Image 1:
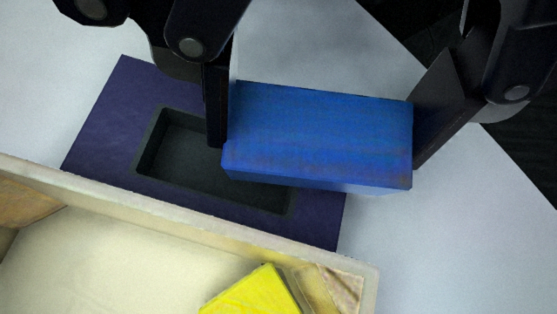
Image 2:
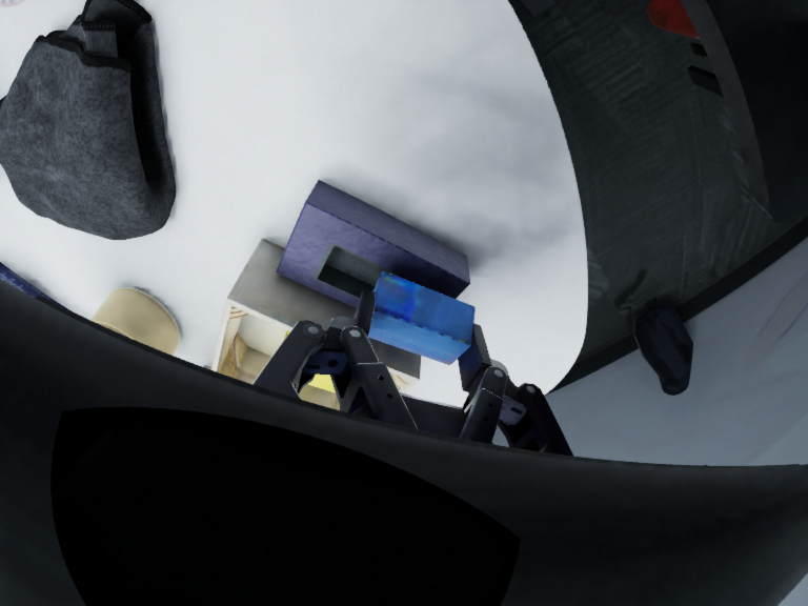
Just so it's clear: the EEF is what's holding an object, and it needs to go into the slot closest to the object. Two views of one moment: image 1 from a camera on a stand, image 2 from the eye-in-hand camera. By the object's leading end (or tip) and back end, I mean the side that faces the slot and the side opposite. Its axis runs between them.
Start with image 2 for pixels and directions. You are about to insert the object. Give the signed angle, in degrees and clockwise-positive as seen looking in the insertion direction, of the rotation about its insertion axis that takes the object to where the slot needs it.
+9°
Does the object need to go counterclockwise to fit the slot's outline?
No
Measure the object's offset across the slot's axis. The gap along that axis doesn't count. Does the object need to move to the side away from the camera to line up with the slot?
No
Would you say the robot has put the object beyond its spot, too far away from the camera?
Yes
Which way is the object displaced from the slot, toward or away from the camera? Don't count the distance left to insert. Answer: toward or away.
away
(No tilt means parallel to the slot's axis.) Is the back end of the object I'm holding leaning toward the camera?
No.
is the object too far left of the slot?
no
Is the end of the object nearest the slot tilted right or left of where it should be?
right
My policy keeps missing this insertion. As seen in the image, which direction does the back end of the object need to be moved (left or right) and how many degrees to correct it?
Right, 7 degrees
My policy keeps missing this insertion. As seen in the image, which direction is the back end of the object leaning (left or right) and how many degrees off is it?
Left, 7 degrees
